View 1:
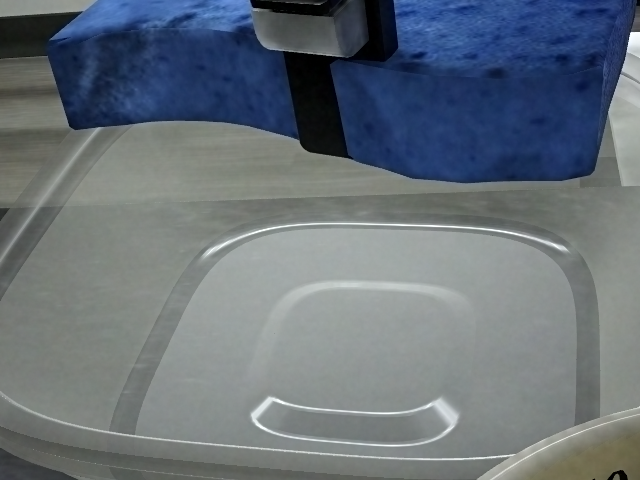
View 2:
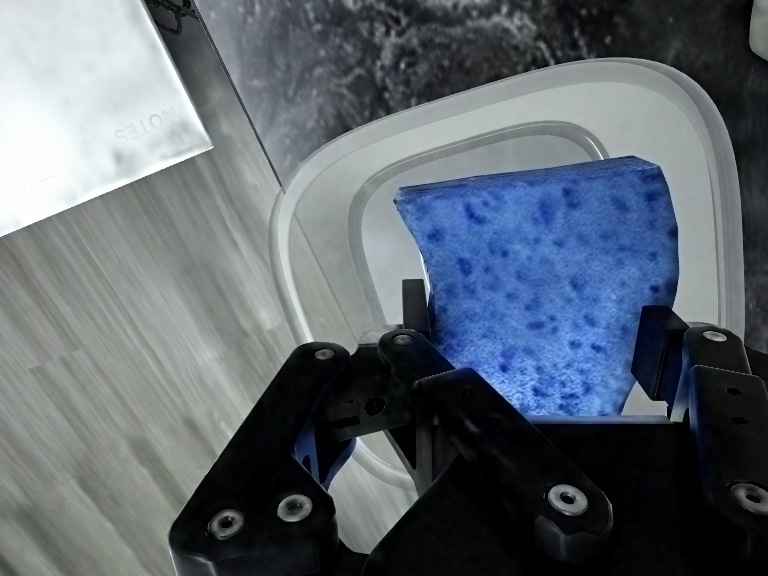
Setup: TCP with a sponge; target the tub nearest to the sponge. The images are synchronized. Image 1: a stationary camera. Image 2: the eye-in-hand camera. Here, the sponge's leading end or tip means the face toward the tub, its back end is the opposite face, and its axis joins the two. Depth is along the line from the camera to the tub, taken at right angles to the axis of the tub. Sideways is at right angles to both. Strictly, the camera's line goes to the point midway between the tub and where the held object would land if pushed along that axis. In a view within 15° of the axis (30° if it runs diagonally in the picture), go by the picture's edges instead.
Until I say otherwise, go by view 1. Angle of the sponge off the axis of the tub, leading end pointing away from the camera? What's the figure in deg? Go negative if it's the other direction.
-1

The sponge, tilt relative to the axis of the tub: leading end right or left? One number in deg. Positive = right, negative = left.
0

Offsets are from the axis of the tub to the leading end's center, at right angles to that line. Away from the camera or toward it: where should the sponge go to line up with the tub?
Away from it

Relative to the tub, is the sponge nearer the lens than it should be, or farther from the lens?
Nearer

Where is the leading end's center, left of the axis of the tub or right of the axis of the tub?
right
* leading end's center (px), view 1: [360, 75]
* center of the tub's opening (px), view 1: [342, 200]
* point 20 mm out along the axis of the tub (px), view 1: [333, 132]
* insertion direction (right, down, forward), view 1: [0.12, 0.79, 0.60]
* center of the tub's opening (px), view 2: [507, 314]
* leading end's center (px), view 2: [516, 339]
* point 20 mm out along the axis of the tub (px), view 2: [516, 337]
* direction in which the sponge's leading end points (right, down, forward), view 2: [0.06, -0.40, 0.91]
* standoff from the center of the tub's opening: 34.8 mm
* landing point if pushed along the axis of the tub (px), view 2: [500, 297]
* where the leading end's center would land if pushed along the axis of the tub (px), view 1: [373, 198]
